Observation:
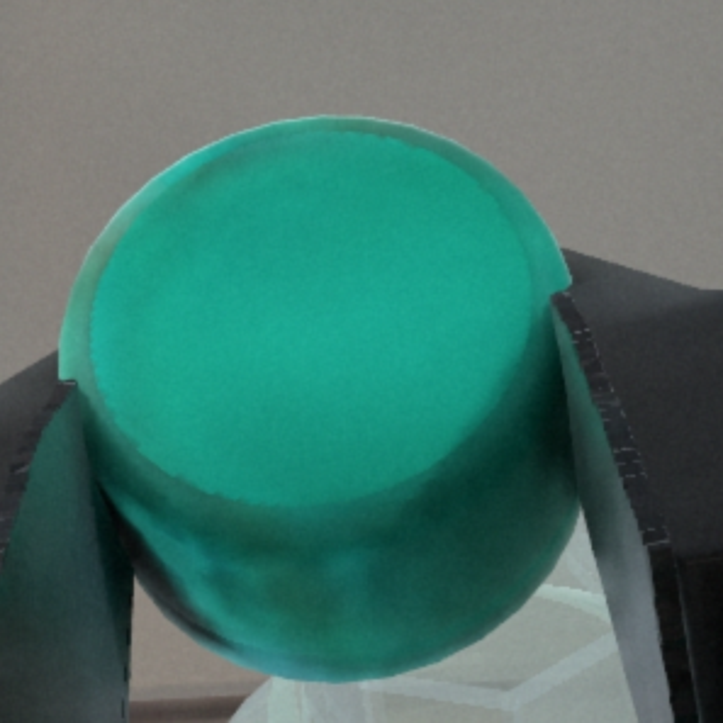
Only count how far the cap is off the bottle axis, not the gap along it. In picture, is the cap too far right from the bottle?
No
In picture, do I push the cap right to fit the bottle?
Yes
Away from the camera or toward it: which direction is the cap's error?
Away from the camera.
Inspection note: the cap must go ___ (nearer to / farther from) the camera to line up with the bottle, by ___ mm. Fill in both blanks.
Nearer to, 0.6 mm
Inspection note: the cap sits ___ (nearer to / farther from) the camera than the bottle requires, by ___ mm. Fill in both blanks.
Farther from, 0.6 mm
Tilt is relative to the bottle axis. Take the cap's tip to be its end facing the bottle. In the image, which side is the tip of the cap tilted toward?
Right
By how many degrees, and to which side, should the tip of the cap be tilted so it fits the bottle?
3° to the left
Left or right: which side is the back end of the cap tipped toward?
Left
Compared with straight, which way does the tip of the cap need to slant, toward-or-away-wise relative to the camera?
Toward the camera
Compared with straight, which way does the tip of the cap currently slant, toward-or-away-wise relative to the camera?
Away from the camera
